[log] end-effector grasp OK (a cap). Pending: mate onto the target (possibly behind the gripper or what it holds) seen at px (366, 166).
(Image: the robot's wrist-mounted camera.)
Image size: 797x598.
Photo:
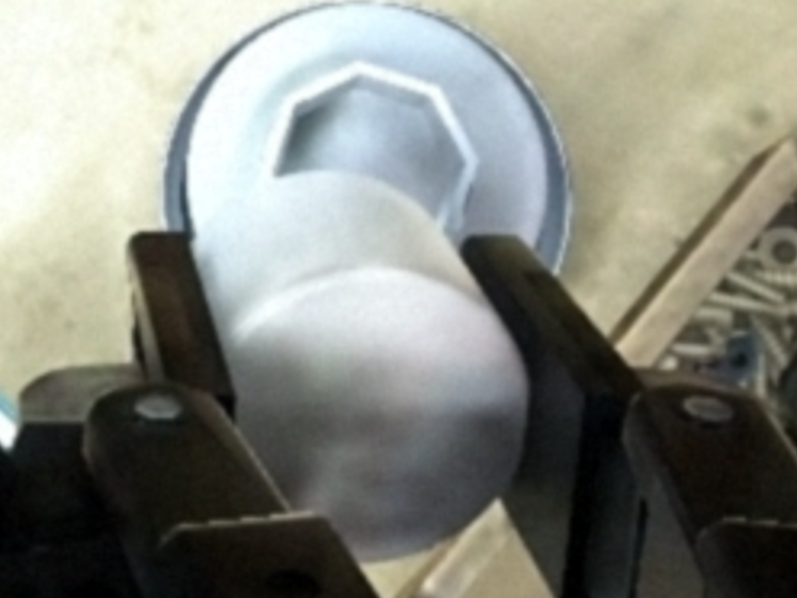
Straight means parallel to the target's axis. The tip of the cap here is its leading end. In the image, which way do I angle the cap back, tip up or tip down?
Tip down
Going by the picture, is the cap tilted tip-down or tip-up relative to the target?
tip-up
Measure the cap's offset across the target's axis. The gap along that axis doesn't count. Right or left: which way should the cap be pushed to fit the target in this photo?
It should be pushed to the right.
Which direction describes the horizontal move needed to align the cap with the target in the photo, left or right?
Right
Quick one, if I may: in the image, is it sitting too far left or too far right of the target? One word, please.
left
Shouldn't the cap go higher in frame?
Yes
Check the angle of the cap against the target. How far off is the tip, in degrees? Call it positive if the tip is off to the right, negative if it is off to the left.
-11°
